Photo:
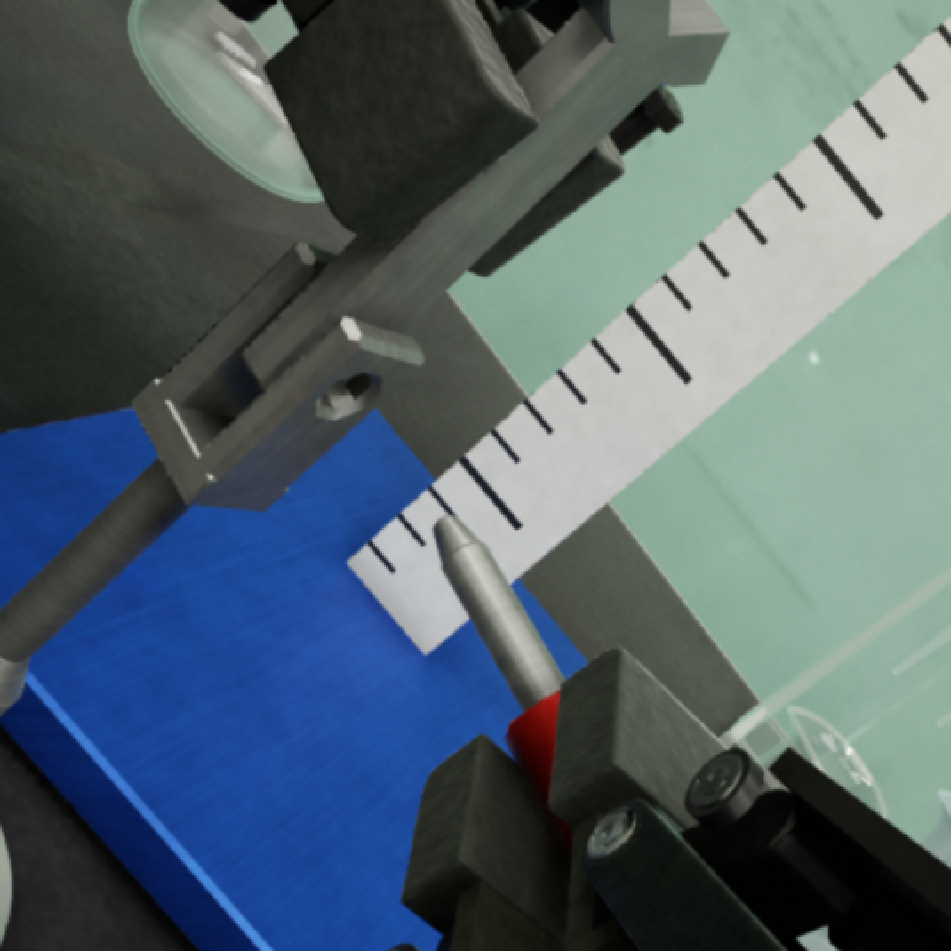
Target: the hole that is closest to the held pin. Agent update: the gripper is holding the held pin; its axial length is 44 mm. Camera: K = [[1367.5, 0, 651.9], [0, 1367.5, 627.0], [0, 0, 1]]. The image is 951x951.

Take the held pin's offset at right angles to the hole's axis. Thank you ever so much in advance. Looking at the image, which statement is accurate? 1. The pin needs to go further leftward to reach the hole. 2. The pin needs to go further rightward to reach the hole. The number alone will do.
1
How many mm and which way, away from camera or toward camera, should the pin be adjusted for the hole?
3 mm toward the camera.
